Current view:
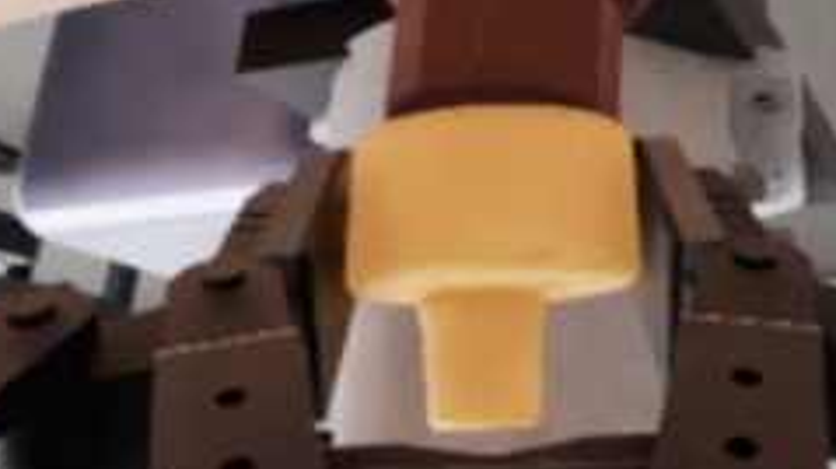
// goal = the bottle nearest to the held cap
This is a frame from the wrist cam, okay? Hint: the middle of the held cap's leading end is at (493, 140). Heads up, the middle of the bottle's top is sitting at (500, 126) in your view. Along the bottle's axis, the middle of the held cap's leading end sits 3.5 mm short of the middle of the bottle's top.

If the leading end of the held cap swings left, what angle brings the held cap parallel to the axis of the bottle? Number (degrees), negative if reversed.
-6

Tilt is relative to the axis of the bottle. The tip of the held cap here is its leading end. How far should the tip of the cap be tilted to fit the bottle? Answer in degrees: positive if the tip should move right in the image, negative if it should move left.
+6°

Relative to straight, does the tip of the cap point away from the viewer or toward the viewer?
toward

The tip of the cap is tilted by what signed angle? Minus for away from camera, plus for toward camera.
+5°

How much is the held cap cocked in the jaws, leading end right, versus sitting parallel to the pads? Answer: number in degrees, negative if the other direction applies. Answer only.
0

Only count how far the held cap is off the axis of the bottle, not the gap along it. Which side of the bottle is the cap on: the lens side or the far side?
the lens side

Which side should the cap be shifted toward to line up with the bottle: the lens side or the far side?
the far side
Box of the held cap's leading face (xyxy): [354, 101, 630, 171]
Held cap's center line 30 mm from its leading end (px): (501, 355)
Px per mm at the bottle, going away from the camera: 2.3
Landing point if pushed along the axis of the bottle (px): (494, 117)
